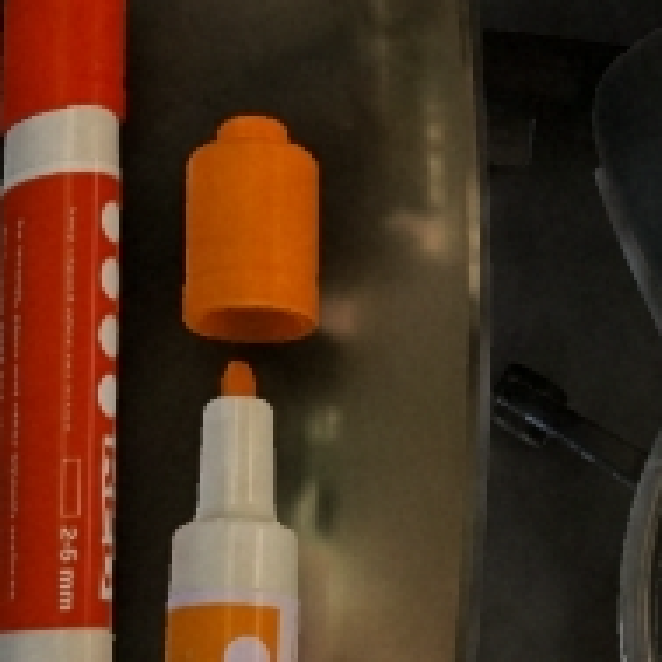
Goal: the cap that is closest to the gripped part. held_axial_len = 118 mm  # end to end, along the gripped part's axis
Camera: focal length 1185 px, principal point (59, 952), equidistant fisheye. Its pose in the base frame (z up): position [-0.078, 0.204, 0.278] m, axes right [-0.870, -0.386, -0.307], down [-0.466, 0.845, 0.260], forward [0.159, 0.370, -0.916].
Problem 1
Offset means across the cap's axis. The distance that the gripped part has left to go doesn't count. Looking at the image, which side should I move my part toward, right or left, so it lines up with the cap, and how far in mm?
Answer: Right, 2 mm
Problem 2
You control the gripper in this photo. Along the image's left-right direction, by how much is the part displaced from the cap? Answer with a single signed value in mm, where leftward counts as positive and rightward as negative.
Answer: +2 mm
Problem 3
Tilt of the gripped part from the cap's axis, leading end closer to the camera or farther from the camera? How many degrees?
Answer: 6.0° farther
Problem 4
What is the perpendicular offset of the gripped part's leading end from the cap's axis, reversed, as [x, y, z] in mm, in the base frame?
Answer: [-1.9, -1.1, 4.0]
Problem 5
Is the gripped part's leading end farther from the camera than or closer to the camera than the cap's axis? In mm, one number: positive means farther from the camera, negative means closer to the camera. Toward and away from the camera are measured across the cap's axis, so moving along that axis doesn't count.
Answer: 4
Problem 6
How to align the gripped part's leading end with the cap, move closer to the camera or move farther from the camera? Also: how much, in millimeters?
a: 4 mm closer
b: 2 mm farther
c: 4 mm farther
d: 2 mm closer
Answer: a
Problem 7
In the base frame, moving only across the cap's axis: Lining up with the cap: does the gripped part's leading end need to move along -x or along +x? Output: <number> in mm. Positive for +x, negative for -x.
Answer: -2
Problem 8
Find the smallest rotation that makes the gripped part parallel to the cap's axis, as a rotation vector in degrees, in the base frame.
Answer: [-5, -2, -2]
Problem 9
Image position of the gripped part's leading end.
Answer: (238, 363)
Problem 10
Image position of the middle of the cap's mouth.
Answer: (250, 324)
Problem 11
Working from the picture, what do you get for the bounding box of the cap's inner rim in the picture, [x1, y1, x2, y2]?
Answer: [198, 308, 302, 339]
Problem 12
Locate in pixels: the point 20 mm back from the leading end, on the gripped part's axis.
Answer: (238, 499)
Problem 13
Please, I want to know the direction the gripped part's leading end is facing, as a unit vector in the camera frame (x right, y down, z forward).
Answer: [0.03, -0.99, -0.12]
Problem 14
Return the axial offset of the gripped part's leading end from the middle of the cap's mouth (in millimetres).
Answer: 5
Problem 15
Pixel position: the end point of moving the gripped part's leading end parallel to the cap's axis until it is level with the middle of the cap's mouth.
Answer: (239, 333)
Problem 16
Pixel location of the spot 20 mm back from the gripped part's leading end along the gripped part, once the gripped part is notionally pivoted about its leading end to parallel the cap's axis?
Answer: (236, 503)
